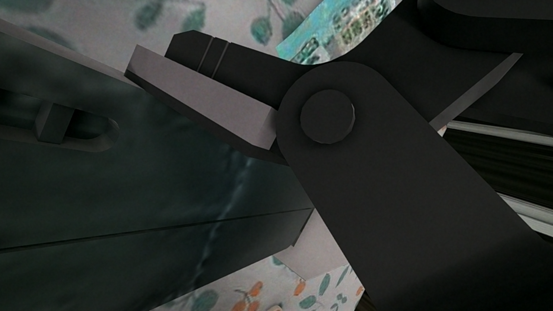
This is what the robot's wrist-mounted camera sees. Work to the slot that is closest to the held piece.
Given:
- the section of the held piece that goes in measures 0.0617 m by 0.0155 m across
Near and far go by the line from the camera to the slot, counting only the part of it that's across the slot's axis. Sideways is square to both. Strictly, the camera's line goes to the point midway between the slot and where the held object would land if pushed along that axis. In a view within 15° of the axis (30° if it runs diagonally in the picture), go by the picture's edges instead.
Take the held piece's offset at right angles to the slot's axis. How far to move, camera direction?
1 mm away from the camera.
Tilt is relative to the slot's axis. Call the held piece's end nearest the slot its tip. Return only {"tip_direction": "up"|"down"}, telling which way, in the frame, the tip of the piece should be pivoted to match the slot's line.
{"tip_direction": "up"}
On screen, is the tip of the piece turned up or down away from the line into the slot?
down
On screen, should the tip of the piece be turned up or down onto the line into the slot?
up
